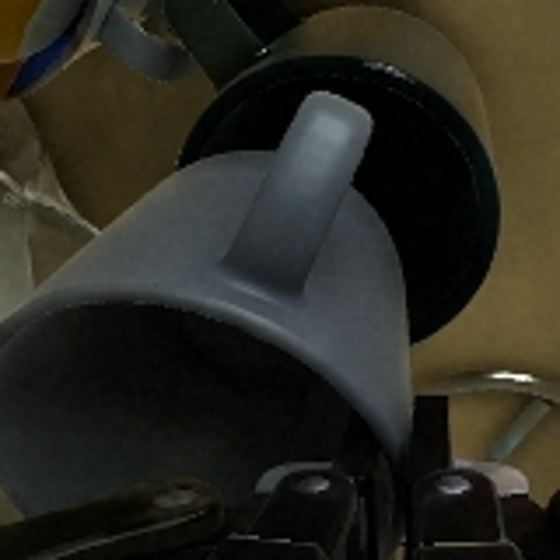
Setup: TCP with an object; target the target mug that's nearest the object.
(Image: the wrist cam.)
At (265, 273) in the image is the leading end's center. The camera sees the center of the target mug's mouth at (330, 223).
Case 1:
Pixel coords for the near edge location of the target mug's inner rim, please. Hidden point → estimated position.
(387, 85)
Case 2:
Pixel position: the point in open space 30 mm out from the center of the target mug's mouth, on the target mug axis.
(312, 275)
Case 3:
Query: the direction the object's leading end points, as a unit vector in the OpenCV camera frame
[0.15, -0.33, 0.93]
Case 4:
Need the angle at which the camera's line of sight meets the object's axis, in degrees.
32
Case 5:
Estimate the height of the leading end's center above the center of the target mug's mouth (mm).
7.7
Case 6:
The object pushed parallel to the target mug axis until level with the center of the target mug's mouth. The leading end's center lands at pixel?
(271, 260)
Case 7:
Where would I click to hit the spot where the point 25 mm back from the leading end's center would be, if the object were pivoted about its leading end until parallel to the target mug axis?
(244, 320)
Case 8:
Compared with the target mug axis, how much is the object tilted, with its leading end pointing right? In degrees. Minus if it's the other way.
-1
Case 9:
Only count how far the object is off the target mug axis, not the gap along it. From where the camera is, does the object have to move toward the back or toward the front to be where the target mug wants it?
front
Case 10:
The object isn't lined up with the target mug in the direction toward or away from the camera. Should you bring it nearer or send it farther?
Nearer
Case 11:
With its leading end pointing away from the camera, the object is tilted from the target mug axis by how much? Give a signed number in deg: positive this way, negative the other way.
0
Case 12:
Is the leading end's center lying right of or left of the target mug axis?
Left
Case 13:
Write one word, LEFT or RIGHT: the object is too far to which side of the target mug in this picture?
LEFT
